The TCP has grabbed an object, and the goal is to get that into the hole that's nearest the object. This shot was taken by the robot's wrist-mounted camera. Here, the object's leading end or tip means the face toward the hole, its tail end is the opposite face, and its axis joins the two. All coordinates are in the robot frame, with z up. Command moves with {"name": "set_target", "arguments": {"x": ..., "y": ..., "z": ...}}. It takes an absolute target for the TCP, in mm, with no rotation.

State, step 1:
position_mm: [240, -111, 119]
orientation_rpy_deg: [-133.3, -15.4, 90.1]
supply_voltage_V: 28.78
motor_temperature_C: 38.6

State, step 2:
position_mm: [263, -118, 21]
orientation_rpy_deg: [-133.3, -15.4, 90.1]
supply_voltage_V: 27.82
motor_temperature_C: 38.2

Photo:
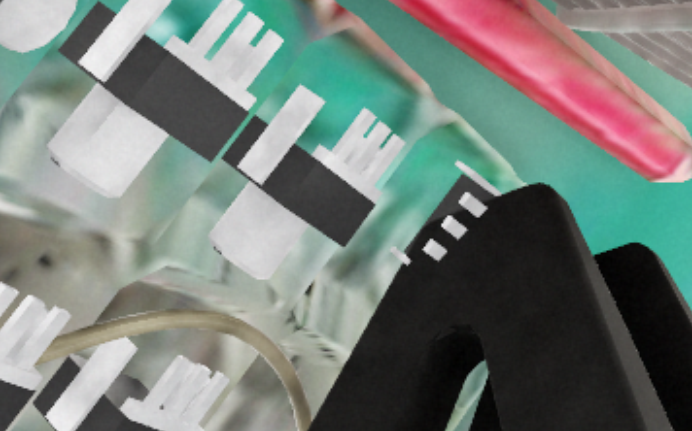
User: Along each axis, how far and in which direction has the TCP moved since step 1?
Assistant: [23, -7, -98]
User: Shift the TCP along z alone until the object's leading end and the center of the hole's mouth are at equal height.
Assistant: {"name": "set_target", "arguments": {"x": 263, "y": -118, "z": 19}}
